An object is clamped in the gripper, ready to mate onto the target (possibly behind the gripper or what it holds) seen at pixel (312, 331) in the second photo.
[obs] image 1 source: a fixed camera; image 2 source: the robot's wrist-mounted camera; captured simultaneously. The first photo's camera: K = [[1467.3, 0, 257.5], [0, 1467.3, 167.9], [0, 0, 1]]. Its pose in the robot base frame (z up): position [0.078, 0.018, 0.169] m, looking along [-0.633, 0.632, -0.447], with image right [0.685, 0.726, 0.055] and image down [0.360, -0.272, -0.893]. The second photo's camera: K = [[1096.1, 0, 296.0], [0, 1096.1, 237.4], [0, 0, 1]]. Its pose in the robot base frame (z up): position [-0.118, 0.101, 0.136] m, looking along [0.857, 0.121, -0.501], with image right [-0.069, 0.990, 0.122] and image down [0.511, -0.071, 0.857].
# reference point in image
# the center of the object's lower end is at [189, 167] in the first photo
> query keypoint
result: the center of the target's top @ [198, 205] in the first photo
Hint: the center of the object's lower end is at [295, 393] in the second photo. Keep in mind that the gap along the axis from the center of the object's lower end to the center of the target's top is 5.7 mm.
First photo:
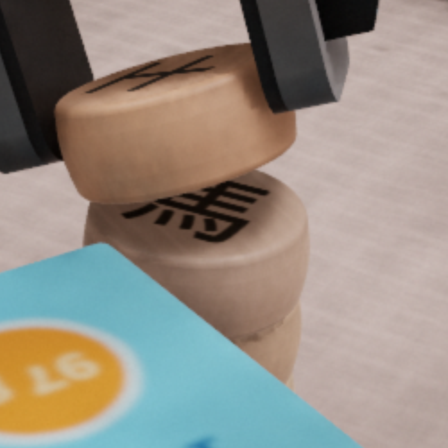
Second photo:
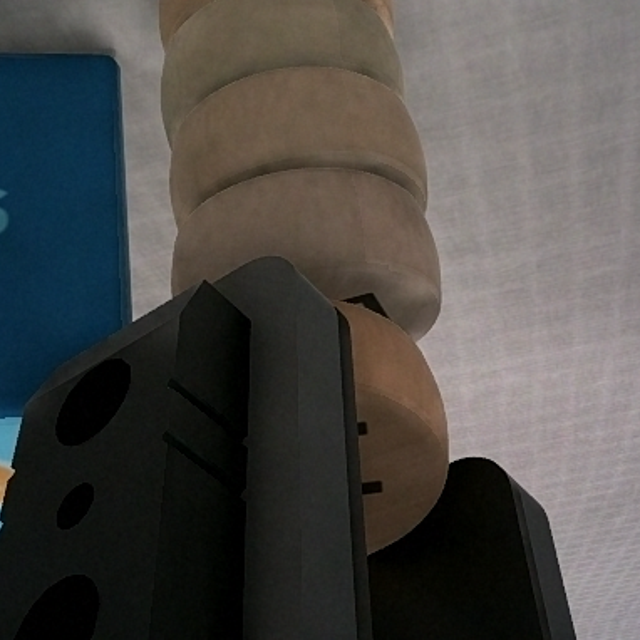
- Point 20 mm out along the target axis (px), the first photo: [205, 36]
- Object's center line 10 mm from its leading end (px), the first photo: [164, 78]
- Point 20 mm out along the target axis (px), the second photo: [344, 547]
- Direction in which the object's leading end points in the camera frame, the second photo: [-0.07, -0.62, 0.78]
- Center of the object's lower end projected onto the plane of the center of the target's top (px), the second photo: [288, 336]
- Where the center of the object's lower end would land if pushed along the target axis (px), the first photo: [187, 213]
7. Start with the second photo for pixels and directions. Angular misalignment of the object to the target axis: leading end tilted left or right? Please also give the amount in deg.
Right, 1 degree
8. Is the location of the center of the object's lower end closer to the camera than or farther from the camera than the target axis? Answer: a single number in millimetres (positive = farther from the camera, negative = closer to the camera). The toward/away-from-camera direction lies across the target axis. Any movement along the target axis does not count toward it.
0.4
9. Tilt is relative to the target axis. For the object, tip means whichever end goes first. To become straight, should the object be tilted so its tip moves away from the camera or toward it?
It should be tilted so its tip moves toward the camera.
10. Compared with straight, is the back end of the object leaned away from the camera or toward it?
Toward the camera
